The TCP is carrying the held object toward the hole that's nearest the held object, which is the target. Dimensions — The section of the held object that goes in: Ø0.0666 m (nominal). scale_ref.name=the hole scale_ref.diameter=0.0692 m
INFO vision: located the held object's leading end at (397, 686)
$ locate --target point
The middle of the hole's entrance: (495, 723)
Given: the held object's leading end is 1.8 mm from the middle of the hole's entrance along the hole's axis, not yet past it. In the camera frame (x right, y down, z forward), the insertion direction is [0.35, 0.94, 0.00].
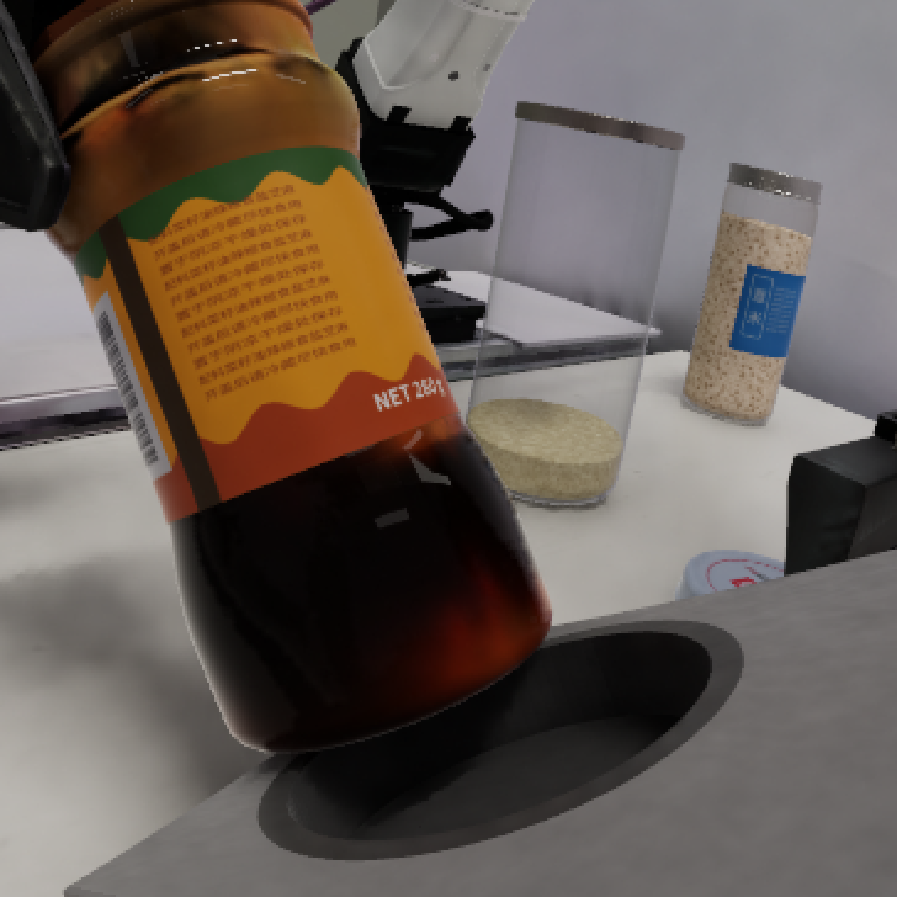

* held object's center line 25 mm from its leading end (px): (351, 567)
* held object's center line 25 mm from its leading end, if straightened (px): (352, 567)
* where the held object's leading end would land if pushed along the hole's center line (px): (400, 694)
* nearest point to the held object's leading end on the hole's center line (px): (492, 713)

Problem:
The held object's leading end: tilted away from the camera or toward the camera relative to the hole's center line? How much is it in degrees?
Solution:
1° toward

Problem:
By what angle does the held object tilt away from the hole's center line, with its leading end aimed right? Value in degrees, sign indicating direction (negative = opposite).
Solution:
0

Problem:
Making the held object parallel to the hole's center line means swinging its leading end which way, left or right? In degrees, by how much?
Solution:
0°

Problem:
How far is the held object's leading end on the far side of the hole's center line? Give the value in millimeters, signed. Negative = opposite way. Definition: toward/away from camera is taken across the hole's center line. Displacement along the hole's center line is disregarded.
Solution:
36.4

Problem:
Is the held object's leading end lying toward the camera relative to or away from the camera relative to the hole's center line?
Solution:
away
